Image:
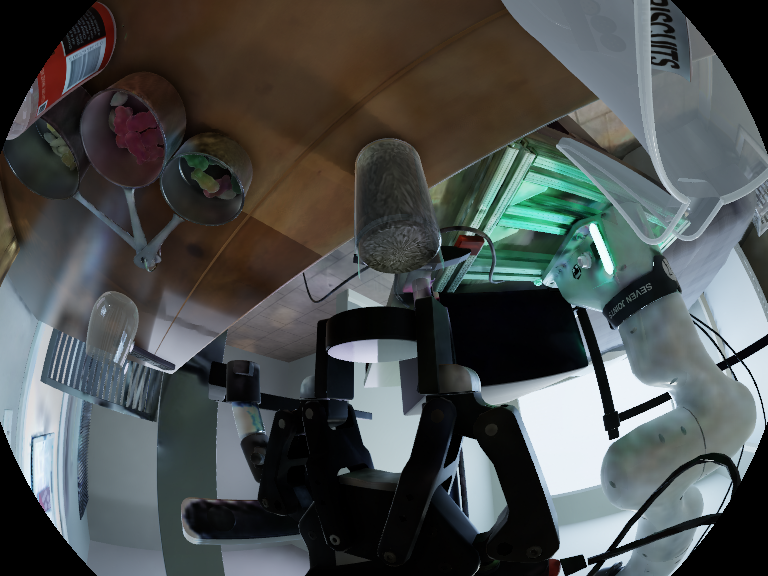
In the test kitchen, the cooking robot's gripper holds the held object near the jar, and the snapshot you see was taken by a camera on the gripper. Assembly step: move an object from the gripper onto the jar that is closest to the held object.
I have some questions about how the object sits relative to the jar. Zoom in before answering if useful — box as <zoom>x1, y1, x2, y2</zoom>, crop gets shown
<zoom>260, 170, 490, 400</zoom>
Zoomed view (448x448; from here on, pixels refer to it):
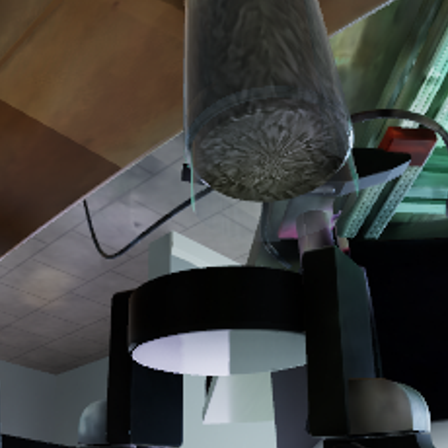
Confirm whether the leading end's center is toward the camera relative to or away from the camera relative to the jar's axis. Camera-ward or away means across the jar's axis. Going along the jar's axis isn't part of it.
away
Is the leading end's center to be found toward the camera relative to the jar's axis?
no
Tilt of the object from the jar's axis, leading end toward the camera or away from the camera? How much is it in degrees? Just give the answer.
toward, 5°
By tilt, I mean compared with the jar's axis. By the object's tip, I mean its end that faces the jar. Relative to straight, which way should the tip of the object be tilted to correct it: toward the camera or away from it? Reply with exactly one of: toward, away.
away
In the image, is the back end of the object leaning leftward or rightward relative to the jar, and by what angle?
Leftward, 2°
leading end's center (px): (228, 303)
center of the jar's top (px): (271, 159)
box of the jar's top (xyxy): [195, 107, 345, 202]
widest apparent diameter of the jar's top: 151 px
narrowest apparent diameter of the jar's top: 93 px
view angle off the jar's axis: 52°
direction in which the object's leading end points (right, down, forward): [-0.04, -0.89, 0.45]
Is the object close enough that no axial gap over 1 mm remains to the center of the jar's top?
no
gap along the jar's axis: 34.9 mm
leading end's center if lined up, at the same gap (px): (286, 286)
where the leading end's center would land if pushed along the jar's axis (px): (221, 179)
